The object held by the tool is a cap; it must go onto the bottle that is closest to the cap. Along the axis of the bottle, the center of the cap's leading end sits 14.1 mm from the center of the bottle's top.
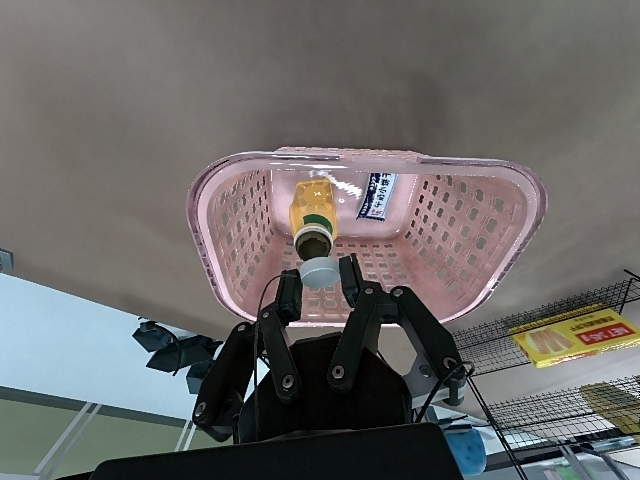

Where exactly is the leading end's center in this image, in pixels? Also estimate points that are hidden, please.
(319, 268)
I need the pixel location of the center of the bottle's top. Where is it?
(313, 251)
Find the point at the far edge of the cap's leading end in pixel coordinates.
(318, 277)
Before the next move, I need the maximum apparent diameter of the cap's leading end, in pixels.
40
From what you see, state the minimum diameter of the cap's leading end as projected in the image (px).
20
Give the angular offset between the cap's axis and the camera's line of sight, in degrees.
59
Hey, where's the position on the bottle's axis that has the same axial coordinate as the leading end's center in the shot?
(312, 260)
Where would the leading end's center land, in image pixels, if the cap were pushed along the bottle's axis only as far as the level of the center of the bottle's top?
(319, 259)
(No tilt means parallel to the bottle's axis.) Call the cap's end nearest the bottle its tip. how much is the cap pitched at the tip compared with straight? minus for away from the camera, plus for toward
+18°
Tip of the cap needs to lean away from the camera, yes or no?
Yes
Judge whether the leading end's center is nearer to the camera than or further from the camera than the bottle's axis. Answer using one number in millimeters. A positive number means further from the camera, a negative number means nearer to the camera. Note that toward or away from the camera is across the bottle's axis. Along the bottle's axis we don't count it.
9.9
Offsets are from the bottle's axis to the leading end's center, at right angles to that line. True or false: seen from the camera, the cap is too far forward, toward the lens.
False
